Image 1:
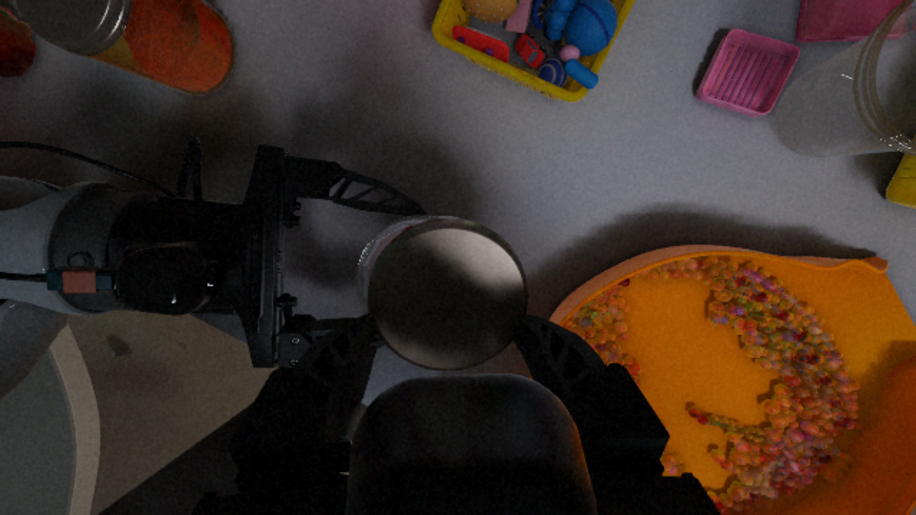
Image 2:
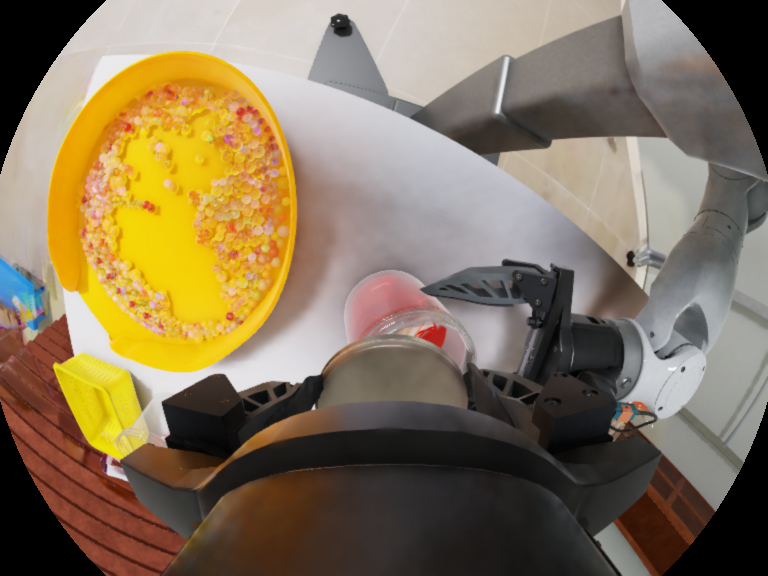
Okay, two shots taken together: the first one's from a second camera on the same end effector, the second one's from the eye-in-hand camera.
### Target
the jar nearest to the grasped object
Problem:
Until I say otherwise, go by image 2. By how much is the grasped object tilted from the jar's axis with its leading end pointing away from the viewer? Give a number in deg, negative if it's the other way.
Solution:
+13
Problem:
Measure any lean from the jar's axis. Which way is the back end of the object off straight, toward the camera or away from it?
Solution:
Toward the camera, by 13°.
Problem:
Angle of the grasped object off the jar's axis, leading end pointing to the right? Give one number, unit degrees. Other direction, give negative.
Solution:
+9
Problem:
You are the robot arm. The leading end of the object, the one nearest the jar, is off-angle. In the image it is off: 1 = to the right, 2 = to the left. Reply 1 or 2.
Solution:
1
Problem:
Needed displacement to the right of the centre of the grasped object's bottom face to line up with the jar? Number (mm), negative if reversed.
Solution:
+21.6
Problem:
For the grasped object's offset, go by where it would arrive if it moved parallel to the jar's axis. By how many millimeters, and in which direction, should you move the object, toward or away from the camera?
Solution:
7.7 mm away from the camera
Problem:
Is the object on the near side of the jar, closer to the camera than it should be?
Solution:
Yes
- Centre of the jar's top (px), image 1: (417, 285)
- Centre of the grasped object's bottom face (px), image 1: (448, 295)
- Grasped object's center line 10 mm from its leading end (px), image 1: (449, 303)
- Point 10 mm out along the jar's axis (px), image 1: (413, 288)
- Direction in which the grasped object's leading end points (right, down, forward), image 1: [-0.05, -0.29, 0.96]
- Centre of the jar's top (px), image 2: (419, 376)
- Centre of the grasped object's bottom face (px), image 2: (391, 402)
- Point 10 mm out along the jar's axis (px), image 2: (424, 386)
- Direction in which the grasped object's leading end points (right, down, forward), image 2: [0.02, -0.21, 0.98]
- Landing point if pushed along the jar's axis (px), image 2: (384, 381)
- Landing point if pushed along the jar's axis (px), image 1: (454, 287)
